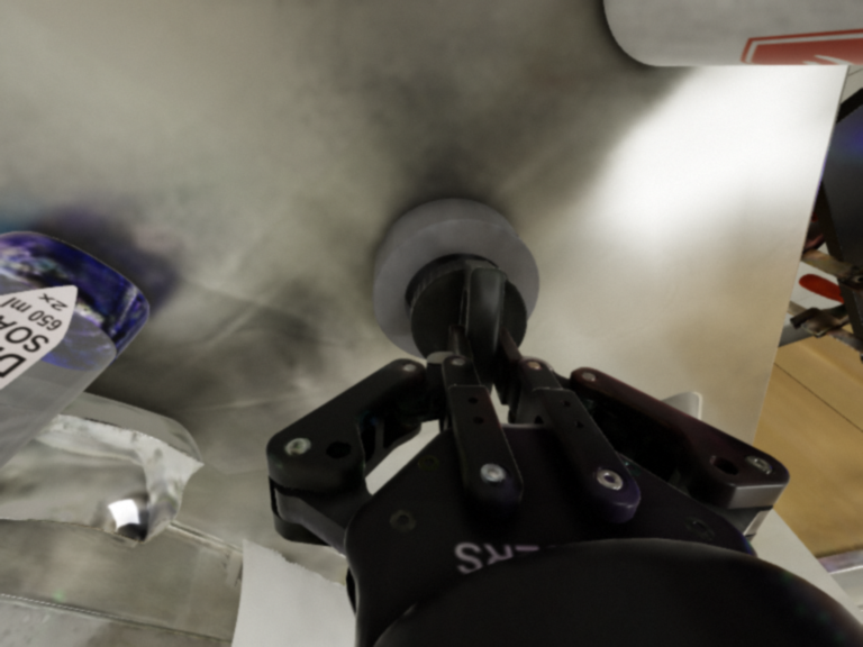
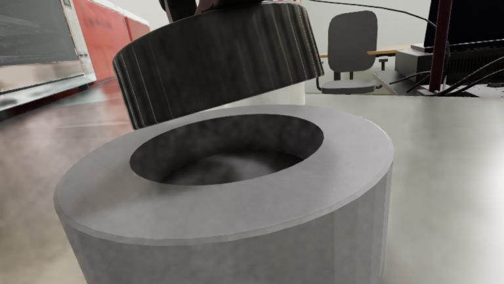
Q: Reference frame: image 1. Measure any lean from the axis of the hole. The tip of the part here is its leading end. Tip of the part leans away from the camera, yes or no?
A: Yes
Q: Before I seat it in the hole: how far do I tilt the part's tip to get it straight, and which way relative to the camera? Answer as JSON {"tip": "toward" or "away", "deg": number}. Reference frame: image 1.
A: {"tip": "toward", "deg": 14}
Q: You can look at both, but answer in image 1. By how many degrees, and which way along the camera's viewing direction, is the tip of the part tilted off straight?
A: 14° away from the camera
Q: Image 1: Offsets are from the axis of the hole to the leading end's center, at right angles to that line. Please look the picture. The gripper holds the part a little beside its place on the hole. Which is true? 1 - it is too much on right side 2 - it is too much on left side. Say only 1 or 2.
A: 1
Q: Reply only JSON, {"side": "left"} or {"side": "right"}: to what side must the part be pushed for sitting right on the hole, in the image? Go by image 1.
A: {"side": "left"}
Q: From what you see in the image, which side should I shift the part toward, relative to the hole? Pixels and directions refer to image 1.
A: The left
